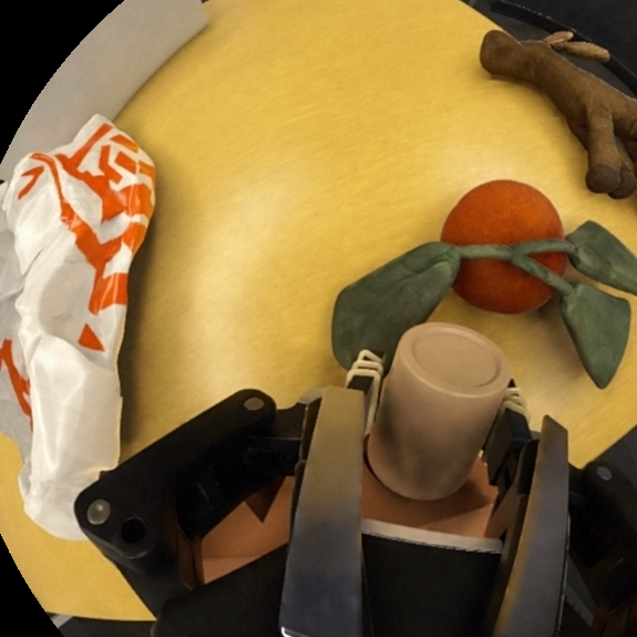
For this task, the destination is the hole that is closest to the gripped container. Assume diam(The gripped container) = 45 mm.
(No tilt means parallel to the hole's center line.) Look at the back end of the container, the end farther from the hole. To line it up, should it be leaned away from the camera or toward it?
Away
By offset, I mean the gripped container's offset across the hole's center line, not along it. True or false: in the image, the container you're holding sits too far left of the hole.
False
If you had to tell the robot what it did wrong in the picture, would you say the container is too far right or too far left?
I'd say it's too far right.
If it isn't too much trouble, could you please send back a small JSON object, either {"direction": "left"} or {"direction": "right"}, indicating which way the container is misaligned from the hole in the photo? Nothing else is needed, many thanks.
{"direction": "right"}
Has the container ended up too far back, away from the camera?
No
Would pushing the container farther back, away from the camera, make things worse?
No
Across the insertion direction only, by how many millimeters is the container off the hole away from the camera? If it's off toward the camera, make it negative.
-5 mm
